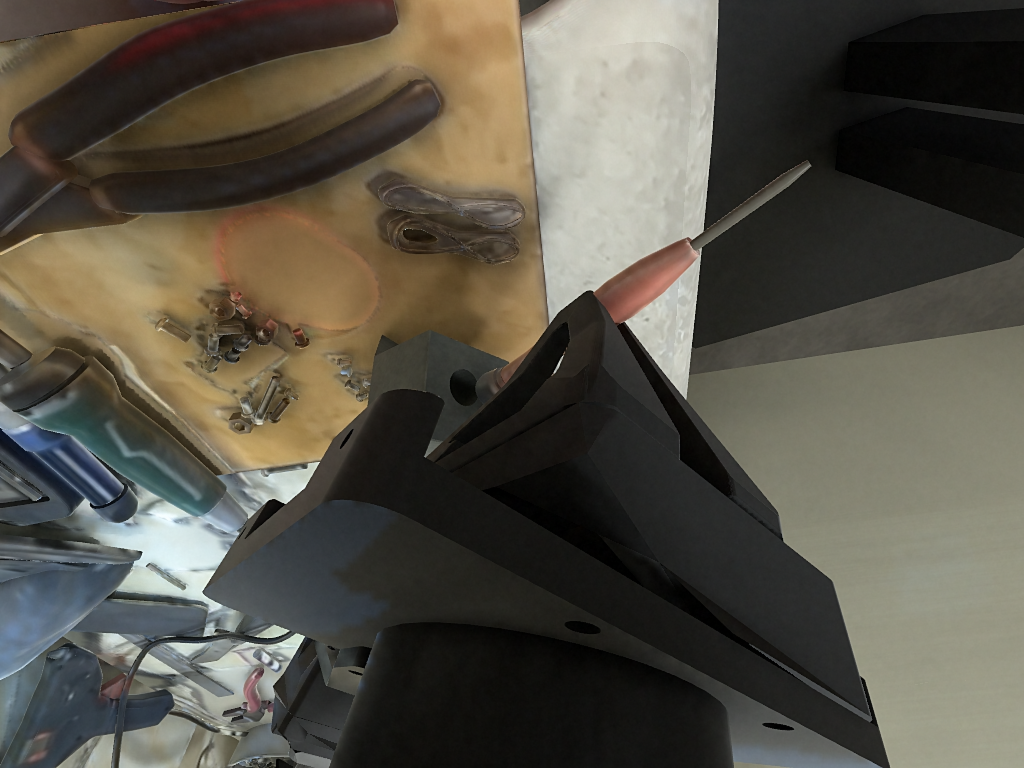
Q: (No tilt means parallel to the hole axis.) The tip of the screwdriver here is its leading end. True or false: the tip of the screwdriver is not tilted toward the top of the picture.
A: True

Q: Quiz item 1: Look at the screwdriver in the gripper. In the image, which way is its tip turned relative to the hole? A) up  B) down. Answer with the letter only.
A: B

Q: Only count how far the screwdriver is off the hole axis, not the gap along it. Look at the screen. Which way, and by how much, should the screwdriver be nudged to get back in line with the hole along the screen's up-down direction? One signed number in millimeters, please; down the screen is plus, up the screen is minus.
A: -5 mm

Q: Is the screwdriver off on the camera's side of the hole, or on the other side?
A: the other side
